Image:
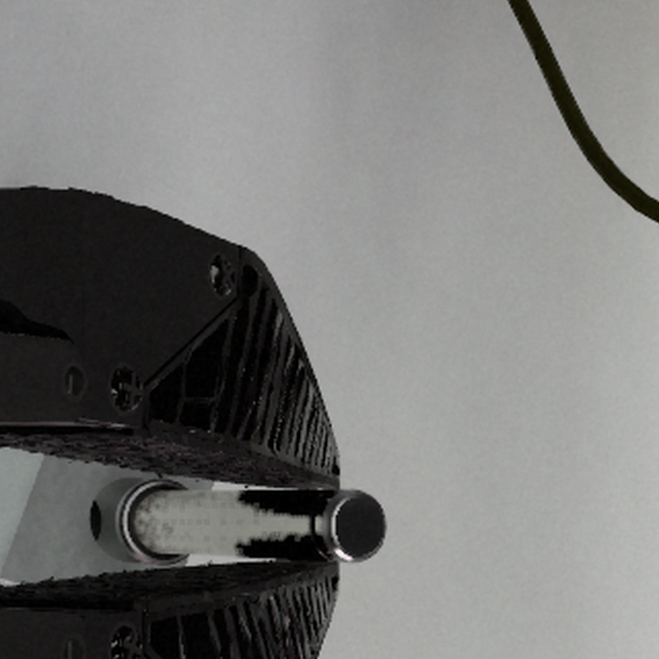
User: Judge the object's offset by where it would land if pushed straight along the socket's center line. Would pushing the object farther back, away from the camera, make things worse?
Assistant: No

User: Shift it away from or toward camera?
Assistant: Away

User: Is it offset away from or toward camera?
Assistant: Toward
